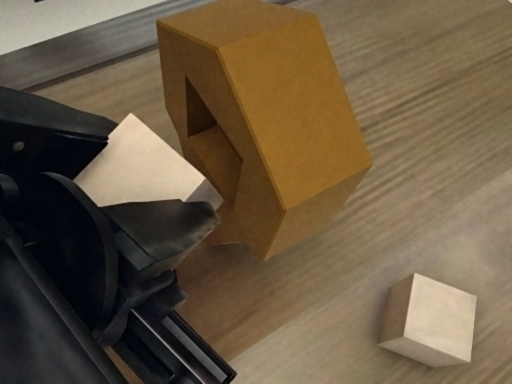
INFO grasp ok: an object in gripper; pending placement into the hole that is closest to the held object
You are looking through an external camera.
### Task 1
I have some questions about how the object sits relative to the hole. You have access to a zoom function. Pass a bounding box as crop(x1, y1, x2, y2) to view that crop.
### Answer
crop(60, 20, 310, 270)
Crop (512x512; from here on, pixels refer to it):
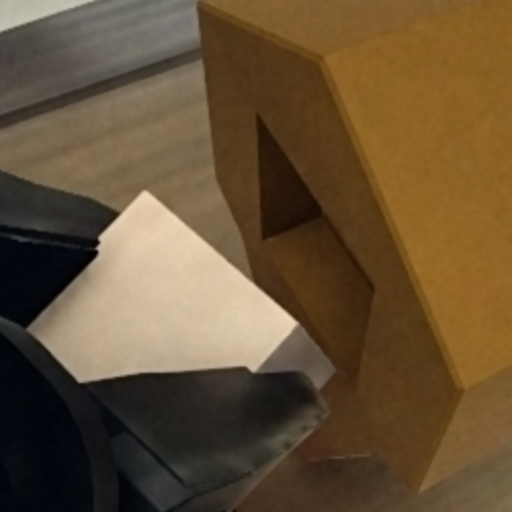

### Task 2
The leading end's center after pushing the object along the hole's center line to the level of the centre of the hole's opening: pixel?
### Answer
[309, 260]

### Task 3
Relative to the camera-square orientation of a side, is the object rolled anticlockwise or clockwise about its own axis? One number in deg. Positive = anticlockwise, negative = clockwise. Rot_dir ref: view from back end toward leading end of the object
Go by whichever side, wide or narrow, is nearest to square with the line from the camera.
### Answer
23.2

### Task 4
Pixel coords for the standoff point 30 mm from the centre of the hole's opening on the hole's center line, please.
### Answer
[115, 346]

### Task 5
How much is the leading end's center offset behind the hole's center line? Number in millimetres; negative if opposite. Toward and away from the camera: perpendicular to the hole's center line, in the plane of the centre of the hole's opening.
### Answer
0.1

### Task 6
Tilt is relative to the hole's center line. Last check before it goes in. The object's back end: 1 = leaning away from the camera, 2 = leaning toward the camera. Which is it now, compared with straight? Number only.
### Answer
1

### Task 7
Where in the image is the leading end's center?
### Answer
[249, 287]

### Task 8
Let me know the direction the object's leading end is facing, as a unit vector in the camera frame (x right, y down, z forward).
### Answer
[0.66, -0.74, 0.11]

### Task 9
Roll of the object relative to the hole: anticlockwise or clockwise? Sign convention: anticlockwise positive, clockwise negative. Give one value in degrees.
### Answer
-2.8

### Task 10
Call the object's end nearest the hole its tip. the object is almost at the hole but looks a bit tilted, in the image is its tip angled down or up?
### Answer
its tip is angled up.

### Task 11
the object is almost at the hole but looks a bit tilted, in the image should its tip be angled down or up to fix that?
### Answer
its tip should be angled down.

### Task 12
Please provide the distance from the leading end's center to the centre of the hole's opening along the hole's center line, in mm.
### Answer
9.8 mm

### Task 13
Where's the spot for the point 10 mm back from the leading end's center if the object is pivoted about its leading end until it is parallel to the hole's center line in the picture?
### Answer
[185, 315]

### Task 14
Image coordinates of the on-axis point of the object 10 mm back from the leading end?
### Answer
[201, 338]

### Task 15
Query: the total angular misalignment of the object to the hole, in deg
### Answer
24.8°
